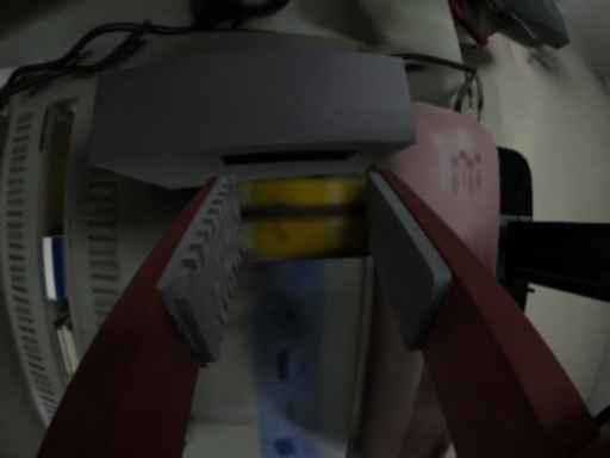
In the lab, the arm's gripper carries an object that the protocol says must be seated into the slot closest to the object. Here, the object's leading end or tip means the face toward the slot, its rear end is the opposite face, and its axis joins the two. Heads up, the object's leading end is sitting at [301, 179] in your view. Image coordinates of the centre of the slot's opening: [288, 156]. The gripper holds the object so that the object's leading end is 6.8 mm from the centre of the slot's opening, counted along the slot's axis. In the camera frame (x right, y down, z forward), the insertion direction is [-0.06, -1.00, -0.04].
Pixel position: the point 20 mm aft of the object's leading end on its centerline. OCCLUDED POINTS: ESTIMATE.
[306, 250]
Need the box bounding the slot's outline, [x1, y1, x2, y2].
[216, 149, 360, 165]
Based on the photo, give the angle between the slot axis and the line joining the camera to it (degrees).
78°
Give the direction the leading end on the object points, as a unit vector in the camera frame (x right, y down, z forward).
[-0.07, -1.00, 0.03]
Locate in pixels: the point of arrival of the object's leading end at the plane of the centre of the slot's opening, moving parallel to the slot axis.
[299, 156]
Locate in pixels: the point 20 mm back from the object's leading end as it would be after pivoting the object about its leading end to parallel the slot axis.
[305, 250]
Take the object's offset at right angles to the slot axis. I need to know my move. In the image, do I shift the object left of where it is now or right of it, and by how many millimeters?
Left of it, 3.3 mm
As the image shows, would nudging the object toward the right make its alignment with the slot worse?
Yes
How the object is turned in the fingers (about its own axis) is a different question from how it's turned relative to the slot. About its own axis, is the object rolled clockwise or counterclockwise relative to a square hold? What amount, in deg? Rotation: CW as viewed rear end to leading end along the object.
counterclockwise, 3°
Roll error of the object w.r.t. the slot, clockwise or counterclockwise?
counterclockwise
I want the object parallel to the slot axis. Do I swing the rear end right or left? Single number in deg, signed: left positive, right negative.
0
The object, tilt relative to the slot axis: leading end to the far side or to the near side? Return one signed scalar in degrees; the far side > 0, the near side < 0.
4
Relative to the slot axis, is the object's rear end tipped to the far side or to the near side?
near side
